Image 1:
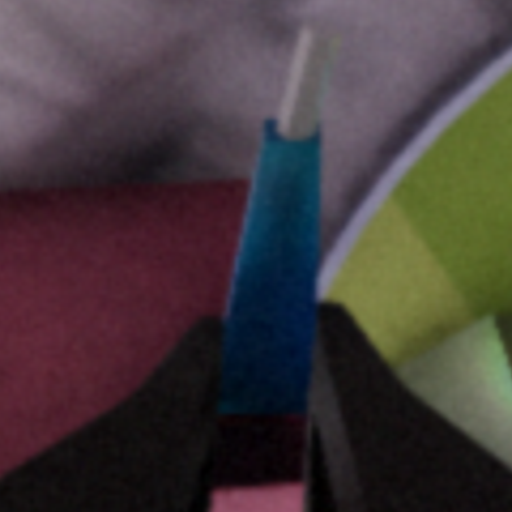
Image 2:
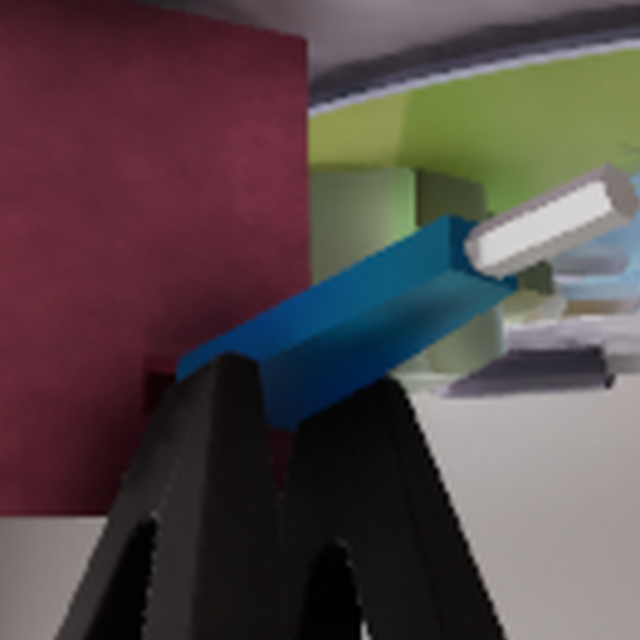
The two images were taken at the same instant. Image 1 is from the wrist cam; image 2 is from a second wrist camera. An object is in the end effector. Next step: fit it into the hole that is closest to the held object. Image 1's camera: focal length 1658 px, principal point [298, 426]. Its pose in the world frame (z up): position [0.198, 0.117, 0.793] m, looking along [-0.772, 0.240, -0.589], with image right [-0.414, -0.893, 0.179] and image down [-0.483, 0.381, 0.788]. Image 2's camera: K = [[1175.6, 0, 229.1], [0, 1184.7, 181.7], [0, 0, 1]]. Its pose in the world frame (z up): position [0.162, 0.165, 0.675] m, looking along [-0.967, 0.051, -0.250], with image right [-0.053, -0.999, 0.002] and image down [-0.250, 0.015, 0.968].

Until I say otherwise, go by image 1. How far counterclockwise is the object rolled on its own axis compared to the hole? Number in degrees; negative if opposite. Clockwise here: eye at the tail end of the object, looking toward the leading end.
-12
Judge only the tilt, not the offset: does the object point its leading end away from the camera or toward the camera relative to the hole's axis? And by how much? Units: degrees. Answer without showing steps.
13 degrees toward
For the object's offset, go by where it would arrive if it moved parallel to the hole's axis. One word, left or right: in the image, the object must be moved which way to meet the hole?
left
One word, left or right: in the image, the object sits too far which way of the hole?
right
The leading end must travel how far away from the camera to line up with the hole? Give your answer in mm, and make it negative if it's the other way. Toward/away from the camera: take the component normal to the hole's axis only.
0.2
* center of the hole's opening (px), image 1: [239, 406]
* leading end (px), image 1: [261, 406]
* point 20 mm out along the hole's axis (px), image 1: [252, 301]
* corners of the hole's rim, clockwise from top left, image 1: [180, 392], [290, 385], [298, 420], [186, 428]
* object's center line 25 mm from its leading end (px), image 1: [282, 241]
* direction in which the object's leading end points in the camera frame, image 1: [-0.12, 0.77, 0.63]
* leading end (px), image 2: [233, 397]
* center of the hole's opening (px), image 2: [207, 387]
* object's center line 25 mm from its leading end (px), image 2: [376, 317]
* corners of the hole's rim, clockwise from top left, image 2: [144, 355], [267, 363], [267, 418], [142, 414]
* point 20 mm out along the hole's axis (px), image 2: [308, 371]
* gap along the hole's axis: 0.8 mm
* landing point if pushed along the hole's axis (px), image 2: [229, 397]
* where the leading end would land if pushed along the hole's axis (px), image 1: [260, 410]
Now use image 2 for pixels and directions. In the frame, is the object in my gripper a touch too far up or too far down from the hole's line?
down
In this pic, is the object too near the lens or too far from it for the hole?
Too far
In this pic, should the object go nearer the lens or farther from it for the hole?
Nearer
